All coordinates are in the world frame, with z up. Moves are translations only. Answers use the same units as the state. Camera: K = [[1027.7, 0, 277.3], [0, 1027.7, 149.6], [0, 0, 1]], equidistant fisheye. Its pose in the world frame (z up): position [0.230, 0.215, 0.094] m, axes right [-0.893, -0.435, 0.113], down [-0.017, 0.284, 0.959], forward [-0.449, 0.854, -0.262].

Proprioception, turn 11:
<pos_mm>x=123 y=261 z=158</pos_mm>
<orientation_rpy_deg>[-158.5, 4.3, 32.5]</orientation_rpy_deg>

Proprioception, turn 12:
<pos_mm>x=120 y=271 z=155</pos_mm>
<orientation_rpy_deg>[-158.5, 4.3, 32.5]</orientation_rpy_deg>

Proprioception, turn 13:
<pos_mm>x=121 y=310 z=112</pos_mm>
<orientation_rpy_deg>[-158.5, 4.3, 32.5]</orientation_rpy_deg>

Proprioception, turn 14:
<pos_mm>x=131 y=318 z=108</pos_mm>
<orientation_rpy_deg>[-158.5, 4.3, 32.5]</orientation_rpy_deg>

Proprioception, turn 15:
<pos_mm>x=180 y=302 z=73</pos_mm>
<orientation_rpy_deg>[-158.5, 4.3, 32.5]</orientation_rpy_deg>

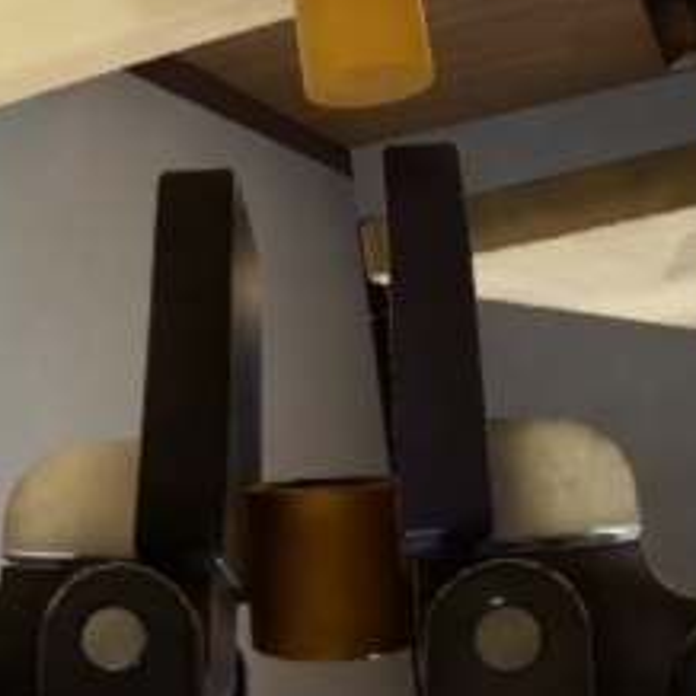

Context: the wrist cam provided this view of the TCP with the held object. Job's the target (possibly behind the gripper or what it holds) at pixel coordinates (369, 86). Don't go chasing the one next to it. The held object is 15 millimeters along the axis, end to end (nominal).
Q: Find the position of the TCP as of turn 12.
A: x=120 y=271 z=155
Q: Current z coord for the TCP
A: 73 mm
